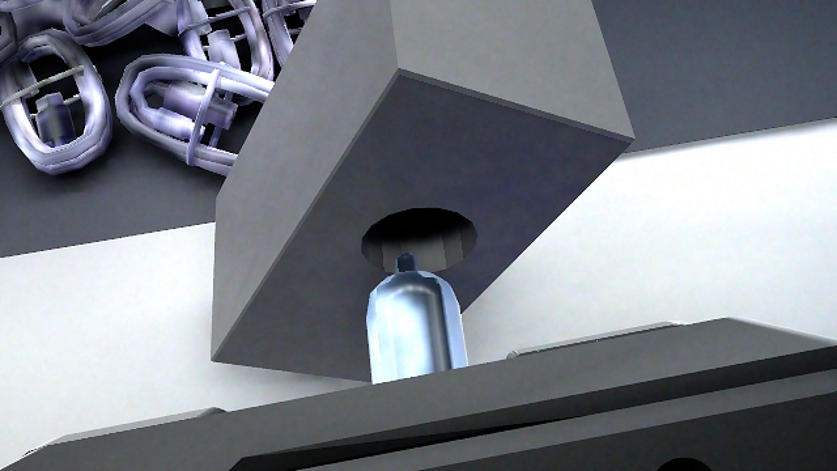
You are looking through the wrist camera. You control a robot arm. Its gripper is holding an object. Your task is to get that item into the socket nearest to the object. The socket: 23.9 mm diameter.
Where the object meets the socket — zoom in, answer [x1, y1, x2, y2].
[260, 120, 530, 390]
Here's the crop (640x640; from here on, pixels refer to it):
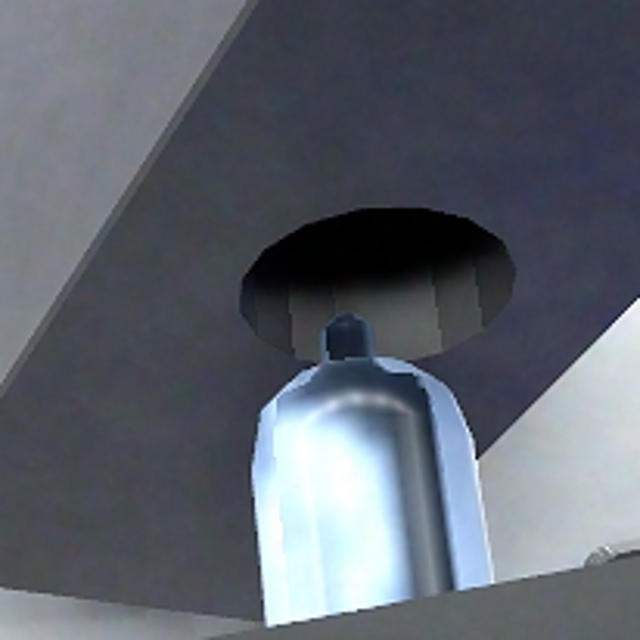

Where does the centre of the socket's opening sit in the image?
[378, 291]

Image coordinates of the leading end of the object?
[345, 317]

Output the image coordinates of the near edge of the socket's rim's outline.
[369, 207]

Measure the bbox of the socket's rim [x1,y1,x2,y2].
[240, 206, 514, 367]

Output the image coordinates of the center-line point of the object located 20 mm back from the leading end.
[372, 542]

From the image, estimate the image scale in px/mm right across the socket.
11.5

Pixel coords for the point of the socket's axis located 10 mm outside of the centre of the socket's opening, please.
[390, 388]

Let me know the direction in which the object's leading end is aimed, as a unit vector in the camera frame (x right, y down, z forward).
[-0.12, -0.90, 0.42]

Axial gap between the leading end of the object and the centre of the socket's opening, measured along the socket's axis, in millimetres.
4 mm

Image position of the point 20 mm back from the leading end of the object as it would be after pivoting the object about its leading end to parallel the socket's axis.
[368, 525]

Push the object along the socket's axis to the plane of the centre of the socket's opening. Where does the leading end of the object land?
[341, 281]

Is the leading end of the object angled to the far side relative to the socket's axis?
no

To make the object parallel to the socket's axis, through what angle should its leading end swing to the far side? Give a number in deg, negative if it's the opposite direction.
10.3

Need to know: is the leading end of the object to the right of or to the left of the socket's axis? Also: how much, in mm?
left, 3 mm

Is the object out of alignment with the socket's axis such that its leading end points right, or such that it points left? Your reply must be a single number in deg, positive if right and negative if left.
-0.4

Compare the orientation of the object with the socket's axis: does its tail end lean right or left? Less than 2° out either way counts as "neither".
neither

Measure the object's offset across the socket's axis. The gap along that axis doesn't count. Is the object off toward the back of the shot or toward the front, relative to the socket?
Toward the front
